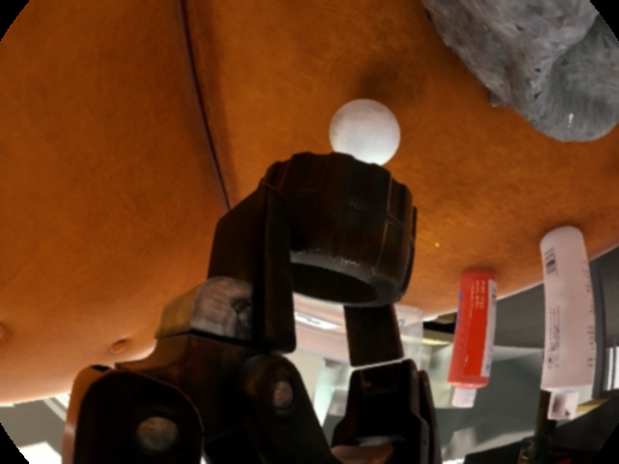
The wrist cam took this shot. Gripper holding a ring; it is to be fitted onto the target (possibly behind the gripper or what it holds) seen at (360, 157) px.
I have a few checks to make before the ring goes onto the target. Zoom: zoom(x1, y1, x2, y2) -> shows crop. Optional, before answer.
zoom(200, 100, 460, 360)
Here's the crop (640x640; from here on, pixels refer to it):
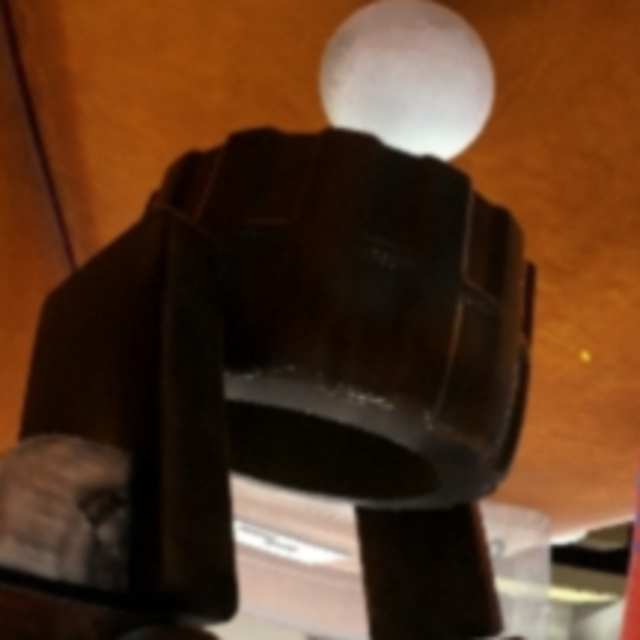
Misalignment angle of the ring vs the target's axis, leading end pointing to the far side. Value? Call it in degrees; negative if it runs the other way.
0
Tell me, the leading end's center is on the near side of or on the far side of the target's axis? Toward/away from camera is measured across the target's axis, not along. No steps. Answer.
Near side
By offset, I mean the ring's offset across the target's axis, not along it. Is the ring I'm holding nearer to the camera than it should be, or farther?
It's nearer than it should be.
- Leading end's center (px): [337, 265]
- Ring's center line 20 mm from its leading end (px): [310, 380]
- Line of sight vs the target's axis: 45 deg
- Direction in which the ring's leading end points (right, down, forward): [0.24, -0.87, 0.44]
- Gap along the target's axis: 34.3 mm
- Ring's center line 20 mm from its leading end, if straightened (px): [309, 380]
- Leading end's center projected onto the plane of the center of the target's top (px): [370, 118]
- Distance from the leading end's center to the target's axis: 7.5 mm
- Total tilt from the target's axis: 0 deg
